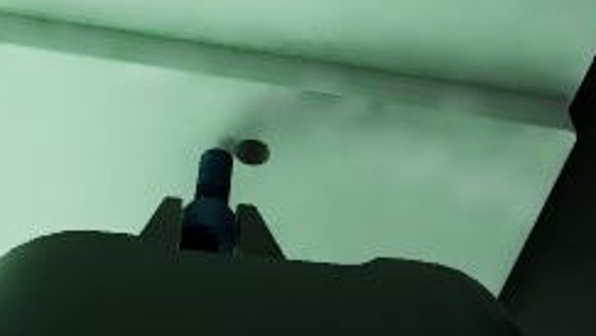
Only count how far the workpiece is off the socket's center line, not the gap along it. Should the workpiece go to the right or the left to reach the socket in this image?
The right

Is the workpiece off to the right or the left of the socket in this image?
The left

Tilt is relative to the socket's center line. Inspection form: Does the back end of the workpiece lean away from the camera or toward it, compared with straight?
The back end leans 3.9° toward the camera.

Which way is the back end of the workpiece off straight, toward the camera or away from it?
Toward the camera, by 3.9°.

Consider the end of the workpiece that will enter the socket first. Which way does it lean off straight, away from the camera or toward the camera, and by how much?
Away from the camera, 3.9°
